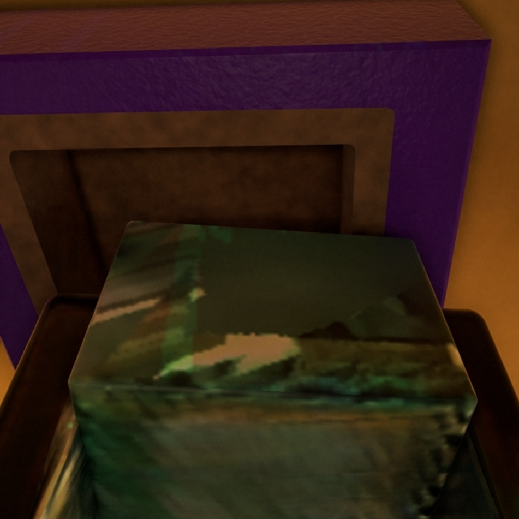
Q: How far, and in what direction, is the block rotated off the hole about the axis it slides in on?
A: 6 degrees clockwise
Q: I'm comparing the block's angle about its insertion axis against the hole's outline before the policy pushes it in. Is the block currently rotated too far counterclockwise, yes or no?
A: No.
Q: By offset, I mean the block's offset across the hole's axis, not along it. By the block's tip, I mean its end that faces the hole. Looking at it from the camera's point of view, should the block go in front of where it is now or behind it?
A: front
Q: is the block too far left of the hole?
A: no
